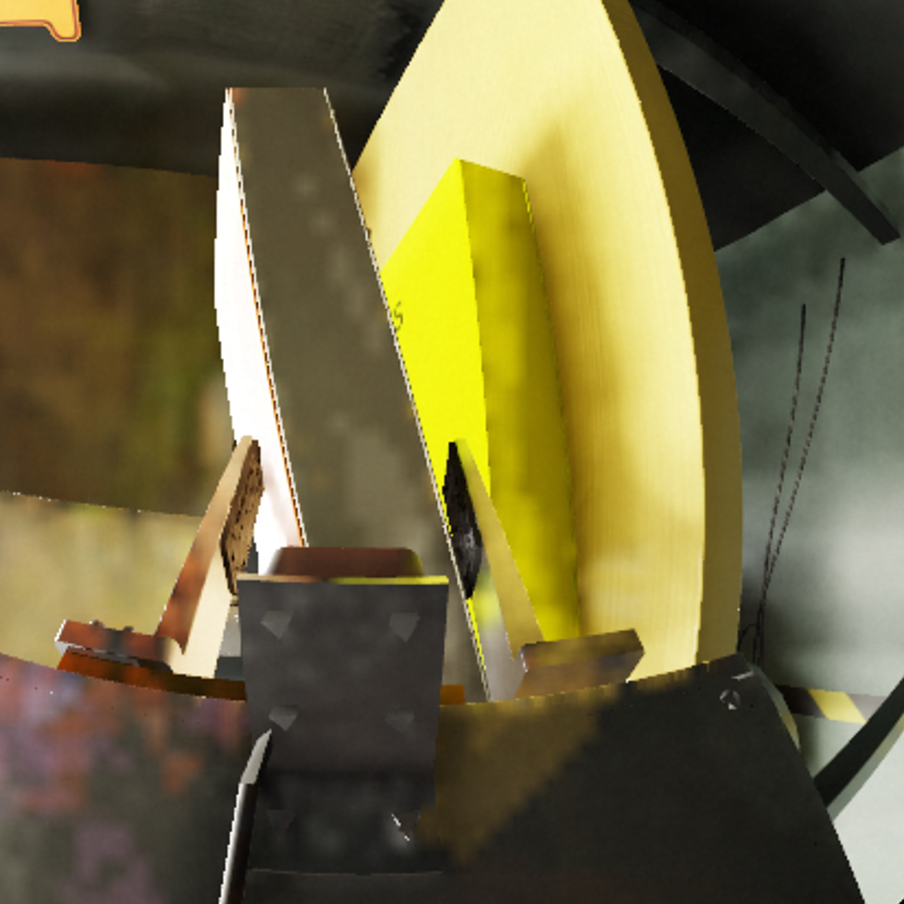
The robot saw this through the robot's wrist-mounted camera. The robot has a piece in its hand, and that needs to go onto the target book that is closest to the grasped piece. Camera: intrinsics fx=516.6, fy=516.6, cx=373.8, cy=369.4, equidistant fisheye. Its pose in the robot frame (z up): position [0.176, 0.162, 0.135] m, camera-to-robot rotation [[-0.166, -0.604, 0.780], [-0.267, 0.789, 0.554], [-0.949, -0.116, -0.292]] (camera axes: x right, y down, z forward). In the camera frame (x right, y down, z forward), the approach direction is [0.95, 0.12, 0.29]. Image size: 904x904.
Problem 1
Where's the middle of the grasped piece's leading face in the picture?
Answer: [341, 432]
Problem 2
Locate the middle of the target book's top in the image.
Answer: [397, 442]
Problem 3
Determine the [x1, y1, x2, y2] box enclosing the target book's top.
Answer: [351, 155, 490, 718]
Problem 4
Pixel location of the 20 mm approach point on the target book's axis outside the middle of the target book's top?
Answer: [361, 439]
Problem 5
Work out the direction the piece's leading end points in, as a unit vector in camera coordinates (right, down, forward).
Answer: [0.93, -0.12, 0.34]
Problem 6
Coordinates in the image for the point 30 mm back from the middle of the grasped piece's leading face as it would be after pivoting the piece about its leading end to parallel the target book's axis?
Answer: [273, 426]
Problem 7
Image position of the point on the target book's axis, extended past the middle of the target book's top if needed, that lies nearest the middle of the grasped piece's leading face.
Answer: [326, 436]
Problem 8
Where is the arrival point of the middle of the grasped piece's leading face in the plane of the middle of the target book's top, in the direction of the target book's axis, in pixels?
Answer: [420, 438]
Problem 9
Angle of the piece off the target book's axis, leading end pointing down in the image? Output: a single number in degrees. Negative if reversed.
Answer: -14
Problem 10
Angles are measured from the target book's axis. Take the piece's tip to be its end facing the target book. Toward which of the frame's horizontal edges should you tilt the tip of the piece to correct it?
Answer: Toward the bottom edge
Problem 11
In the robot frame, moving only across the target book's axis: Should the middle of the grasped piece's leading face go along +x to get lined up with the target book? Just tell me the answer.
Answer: yes
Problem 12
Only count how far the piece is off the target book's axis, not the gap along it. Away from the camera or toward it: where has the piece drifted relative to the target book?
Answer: Toward it
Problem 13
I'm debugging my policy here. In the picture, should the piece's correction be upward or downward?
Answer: Downward
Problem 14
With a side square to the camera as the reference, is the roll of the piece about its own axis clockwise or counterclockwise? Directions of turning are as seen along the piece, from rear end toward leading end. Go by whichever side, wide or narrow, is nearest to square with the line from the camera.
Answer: counterclockwise
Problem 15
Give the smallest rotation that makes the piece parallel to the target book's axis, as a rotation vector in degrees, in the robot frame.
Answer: [9, 11, 0]
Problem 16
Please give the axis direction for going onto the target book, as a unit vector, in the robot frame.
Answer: [0.00, 0.00, -1.00]
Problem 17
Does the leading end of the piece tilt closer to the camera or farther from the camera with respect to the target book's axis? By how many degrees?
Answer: farther, 2°
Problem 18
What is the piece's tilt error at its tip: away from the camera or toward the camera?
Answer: The tip is off by 2° away from the camera.
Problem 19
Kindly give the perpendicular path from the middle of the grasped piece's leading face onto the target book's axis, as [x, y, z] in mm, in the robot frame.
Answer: [20.0, 22.6, 0.0]
